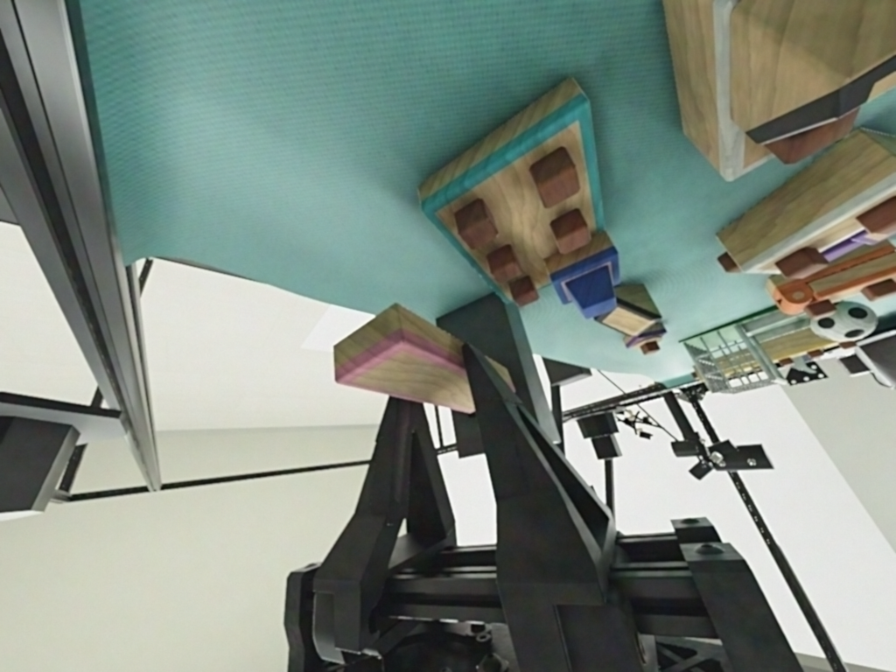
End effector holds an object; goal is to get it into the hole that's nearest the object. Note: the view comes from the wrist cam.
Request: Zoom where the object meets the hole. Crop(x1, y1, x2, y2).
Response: crop(370, 270, 590, 490)
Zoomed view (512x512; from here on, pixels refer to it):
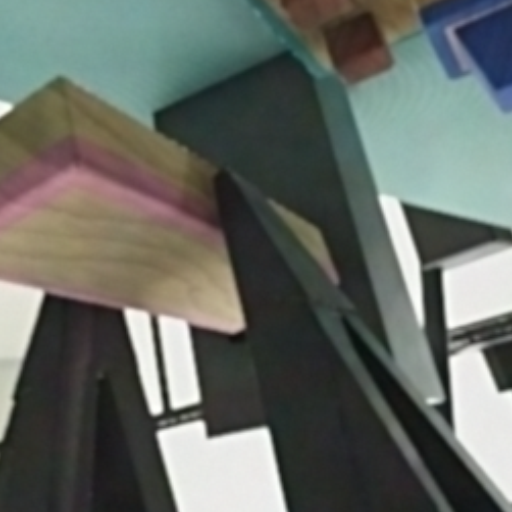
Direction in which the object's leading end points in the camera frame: [0.53, 0.31, 0.79]
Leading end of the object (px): [274, 281]
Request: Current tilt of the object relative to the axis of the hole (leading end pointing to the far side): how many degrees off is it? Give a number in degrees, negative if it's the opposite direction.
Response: -1
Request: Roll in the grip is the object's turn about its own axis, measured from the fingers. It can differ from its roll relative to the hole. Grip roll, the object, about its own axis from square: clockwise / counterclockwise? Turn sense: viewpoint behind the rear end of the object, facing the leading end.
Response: Counterclockwise
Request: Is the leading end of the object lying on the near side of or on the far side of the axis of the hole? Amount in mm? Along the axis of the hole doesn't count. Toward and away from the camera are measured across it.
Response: 3.1 mm to the near side
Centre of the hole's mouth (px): [278, 296]
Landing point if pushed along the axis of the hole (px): [292, 287]
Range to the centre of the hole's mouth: 18.4 cm
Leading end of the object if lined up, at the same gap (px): [260, 291]
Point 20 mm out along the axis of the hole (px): [245, 287]
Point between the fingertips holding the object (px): [167, 215]
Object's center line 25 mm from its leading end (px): [227, 262]
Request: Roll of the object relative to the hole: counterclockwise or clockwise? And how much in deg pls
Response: 7 deg counterclockwise
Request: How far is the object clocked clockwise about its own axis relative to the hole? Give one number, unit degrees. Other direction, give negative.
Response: -7
